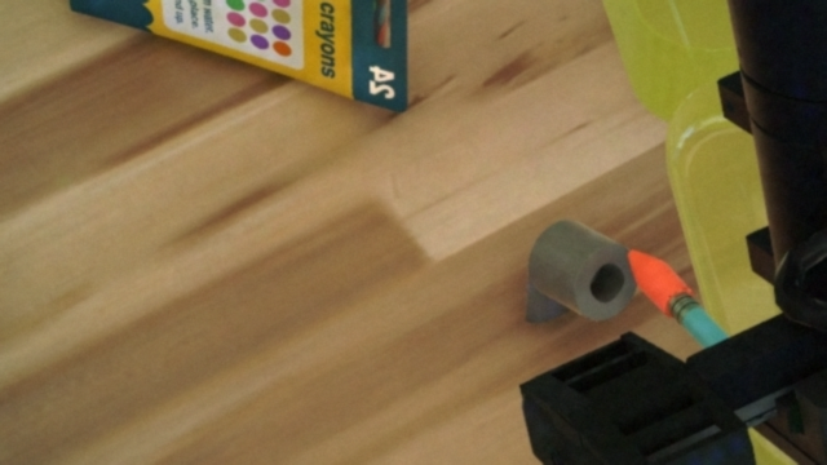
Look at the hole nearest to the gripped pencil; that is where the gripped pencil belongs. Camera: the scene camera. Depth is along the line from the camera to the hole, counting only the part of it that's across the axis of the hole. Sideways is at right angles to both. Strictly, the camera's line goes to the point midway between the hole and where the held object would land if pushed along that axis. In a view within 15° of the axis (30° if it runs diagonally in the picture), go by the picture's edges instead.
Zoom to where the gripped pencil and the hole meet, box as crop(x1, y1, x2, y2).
crop(540, 160, 730, 350)
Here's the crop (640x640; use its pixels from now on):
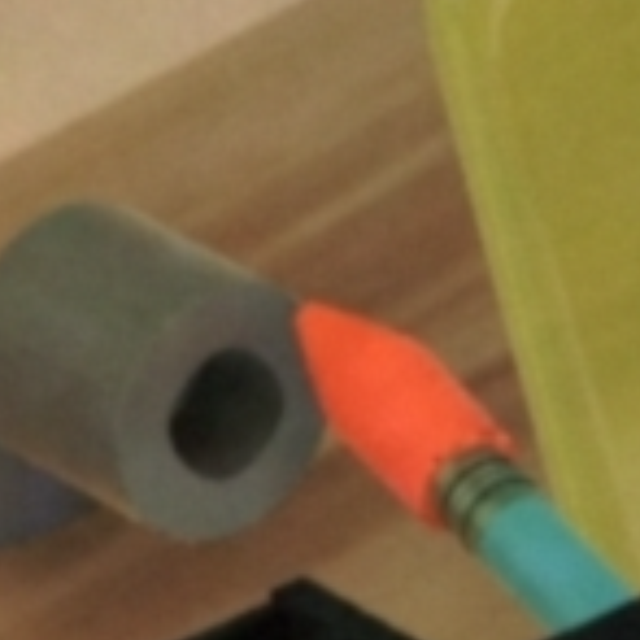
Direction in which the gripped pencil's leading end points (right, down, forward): [-0.45, -0.53, 0.72]
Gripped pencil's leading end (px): (326, 333)
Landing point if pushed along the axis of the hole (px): (280, 308)
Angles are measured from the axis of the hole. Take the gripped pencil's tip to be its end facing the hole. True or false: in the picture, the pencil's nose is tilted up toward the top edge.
True
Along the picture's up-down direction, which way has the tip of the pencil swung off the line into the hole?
Upward
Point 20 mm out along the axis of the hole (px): (372, 494)
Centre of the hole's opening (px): (226, 414)
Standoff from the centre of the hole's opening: 0.0063 m
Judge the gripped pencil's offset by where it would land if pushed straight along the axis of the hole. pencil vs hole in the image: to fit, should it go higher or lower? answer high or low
low
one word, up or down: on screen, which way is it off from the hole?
up
